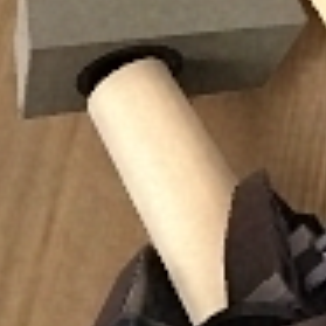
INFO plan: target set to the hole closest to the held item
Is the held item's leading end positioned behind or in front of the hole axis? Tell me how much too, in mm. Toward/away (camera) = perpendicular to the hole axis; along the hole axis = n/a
Unclear from this view: somewhere between 10.0 mm in front and 1.0 mm behind. I'd look again from closer, or from another side.

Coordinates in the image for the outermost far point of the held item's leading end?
[132, 106]

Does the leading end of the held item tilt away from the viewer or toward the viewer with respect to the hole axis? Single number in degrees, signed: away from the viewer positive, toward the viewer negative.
2

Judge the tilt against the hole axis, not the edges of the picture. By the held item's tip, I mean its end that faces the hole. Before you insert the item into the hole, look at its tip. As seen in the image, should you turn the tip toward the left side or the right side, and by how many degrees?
The right side, 16 degrees

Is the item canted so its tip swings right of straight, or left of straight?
Left

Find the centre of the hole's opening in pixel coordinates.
[131, 74]

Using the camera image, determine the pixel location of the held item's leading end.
[127, 86]

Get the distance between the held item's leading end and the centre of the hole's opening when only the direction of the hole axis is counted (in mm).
4.6 mm

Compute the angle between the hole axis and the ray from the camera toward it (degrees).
64°

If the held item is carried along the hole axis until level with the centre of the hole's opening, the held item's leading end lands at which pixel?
[124, 74]
